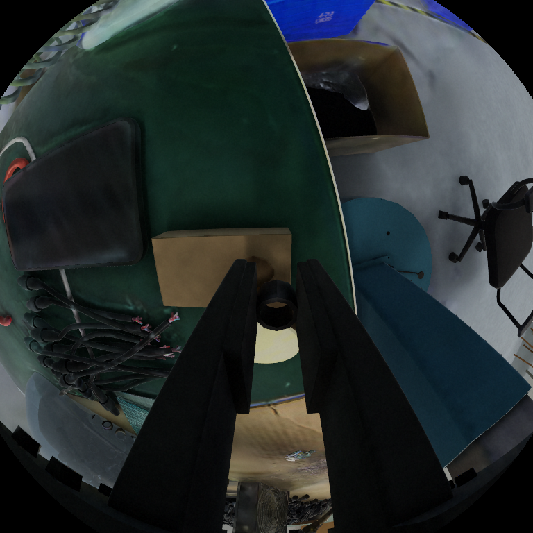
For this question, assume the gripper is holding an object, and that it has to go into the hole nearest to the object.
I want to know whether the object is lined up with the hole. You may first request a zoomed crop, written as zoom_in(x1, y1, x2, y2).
zoom_in(200, 230, 350, 380)
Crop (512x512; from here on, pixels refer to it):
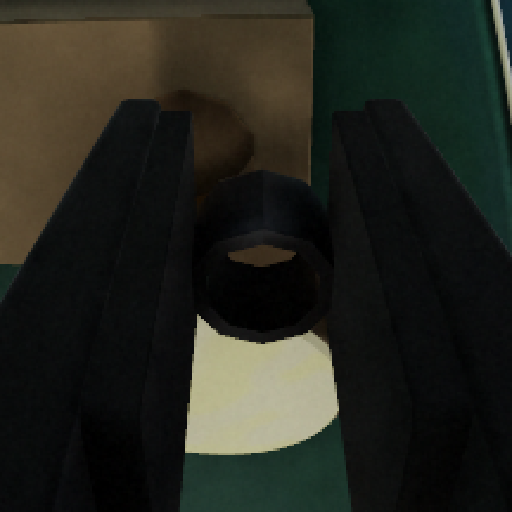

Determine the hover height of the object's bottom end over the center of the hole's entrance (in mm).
12.0

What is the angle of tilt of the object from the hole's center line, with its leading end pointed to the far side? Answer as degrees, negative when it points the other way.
-8.2

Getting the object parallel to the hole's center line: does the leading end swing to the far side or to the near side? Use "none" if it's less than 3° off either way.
Far side

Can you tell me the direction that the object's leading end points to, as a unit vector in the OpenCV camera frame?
[0.02, -0.46, 0.89]

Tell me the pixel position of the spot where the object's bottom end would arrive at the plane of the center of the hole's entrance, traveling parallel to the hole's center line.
x=258, y=182

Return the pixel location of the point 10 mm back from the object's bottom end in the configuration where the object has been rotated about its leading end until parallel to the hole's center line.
x=264, y=273

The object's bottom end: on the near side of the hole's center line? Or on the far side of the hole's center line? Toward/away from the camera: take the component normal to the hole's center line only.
Far side

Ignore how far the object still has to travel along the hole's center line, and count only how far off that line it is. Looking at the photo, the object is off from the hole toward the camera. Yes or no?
No

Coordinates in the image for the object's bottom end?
x=261, y=226

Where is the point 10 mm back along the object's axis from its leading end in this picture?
x=262, y=285

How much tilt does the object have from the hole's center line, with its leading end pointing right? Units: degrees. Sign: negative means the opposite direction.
+0.2

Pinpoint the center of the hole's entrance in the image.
x=185, y=156
